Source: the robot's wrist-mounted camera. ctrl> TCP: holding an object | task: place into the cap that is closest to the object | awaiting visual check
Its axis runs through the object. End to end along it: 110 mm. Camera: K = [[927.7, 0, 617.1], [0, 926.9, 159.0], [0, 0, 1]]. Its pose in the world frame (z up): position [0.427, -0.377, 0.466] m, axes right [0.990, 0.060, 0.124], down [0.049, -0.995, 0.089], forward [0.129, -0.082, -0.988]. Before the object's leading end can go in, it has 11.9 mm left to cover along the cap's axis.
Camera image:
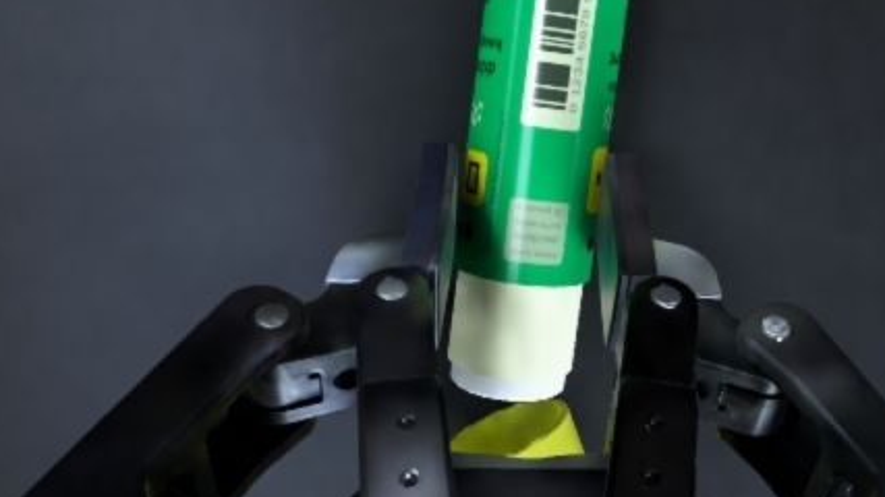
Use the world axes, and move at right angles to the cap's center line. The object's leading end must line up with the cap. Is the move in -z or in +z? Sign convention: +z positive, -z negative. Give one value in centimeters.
-0.5
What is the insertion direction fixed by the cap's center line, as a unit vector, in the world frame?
[0.39, -0.92, 0.01]
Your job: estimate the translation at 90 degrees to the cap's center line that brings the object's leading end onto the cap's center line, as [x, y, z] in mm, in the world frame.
[-4.8, -2.0, -4.6]
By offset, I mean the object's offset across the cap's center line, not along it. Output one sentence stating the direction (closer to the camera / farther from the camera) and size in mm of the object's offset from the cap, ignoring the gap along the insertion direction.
The object is 5 mm closer to the camera.
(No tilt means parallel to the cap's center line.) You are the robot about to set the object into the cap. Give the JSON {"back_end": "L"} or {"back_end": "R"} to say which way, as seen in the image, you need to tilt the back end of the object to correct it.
{"back_end": "L"}
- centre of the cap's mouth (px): (503, 432)
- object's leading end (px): (507, 382)
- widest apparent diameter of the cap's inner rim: 127 px
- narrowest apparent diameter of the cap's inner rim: 42 px
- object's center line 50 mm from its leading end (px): (536, 156)
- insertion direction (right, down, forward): [0.33, 0.94, 0.12]
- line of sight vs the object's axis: 72°
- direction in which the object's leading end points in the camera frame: [-0.14, 0.99, 0.07]
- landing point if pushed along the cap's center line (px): (525, 431)
